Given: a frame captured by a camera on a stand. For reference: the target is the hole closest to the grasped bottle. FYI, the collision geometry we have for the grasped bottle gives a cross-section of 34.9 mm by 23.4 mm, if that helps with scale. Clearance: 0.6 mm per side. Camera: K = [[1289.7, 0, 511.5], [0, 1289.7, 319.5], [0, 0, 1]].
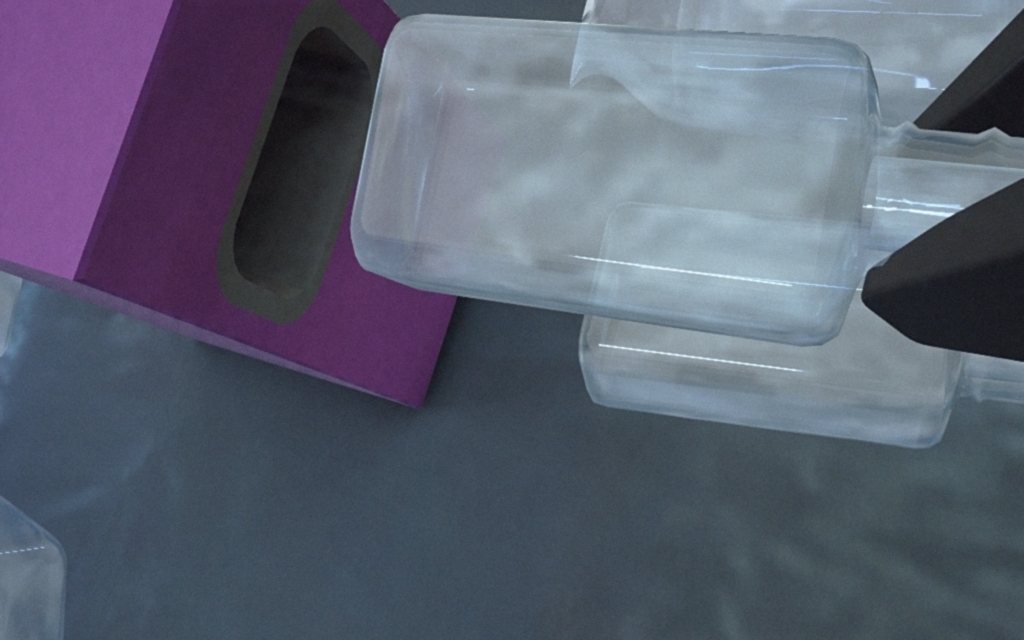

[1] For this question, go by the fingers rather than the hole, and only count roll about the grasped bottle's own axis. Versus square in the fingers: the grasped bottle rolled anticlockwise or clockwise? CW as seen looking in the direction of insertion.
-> Anticlockwise
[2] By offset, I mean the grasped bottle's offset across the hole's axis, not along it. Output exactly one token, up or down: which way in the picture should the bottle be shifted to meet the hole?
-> down
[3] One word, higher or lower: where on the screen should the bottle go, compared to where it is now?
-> lower
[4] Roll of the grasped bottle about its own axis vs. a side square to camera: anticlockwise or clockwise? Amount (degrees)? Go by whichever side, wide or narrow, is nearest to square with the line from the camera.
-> Clockwise, 12.1°
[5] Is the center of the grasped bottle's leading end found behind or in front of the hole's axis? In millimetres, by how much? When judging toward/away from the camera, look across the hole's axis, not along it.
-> In front, 0.5 mm
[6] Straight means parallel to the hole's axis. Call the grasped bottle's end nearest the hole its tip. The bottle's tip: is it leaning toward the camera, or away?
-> away
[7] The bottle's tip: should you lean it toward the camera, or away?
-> toward
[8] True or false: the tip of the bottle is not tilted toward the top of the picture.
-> True
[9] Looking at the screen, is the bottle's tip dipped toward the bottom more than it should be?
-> Yes
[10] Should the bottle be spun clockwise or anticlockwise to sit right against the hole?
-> clockwise
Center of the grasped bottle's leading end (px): (398, 152)
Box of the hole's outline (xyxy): [234, 26, 371, 297]
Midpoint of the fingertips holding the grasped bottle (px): (907, 255)
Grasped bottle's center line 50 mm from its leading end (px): (765, 191)
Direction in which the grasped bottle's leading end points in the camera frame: [-0.92, -0.14, 0.37]
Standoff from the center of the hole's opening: 13.5 mm
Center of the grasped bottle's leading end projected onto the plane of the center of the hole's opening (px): (313, 132)
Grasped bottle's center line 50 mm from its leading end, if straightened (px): (758, 238)
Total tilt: 6.8°
